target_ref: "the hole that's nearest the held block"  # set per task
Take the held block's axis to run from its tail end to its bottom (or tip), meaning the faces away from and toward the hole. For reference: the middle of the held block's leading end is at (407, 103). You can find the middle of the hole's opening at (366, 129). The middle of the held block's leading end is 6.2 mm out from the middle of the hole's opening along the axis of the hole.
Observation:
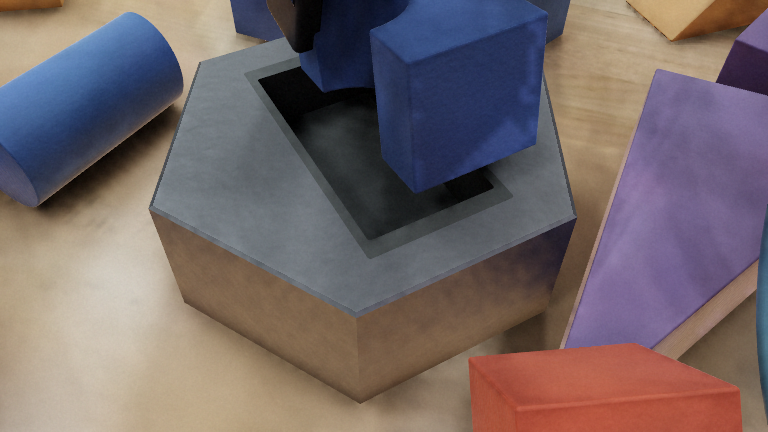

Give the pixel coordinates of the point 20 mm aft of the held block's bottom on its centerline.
(403, 41)
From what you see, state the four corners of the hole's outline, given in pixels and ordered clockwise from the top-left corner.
(257, 79), (365, 45), (495, 187), (368, 241)
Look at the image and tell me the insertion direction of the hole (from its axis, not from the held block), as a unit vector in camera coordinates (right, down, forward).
[-0.01, 0.66, 0.75]
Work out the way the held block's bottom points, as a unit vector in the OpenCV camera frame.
[0.08, 0.73, 0.68]
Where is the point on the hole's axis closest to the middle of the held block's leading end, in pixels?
(366, 112)
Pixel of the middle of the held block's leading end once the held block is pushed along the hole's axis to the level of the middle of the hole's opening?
(406, 119)
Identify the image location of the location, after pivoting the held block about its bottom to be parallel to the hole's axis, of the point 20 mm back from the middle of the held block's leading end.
(409, 45)
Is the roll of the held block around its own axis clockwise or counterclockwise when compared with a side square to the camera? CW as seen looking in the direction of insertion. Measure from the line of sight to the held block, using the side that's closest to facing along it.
counterclockwise
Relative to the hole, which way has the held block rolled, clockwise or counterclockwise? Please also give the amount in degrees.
1° clockwise
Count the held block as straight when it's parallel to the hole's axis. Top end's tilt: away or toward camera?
away
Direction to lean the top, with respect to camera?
Toward the camera.
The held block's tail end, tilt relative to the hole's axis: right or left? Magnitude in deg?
5° left
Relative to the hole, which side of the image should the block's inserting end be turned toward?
Left
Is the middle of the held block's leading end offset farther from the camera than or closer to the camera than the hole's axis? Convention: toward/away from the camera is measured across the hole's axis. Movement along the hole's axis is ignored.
farther
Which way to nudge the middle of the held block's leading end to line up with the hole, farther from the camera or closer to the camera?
closer
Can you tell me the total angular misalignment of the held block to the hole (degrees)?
7
